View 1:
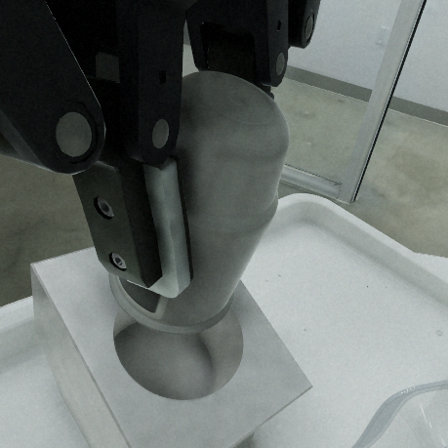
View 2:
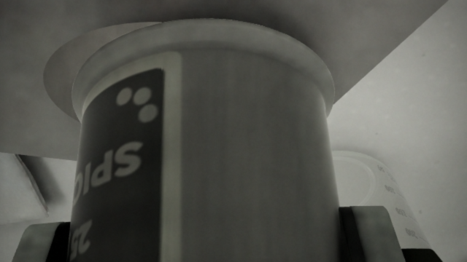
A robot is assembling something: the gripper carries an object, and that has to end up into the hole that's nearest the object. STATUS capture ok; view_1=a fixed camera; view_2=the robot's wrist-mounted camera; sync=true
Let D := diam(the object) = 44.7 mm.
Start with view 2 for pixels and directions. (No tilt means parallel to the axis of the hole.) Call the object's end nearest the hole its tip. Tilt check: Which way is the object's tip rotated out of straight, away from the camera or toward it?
The tip is rotated 5° away from the camera.
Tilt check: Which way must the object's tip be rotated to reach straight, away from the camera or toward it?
The tip must be rotated 5° toward the camera.
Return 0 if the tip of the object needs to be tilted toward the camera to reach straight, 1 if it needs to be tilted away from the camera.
0
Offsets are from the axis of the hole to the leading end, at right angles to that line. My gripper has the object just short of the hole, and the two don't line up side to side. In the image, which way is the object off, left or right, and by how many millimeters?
Right, 7.5 mm
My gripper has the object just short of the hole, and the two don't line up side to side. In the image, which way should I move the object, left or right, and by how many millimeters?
Left, 7.5 mm
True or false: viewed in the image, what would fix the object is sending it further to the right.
False
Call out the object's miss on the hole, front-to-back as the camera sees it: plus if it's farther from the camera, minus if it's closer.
-15.2 mm
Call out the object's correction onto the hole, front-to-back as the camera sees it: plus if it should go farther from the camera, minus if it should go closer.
+15.2 mm
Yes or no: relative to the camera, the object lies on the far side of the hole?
No
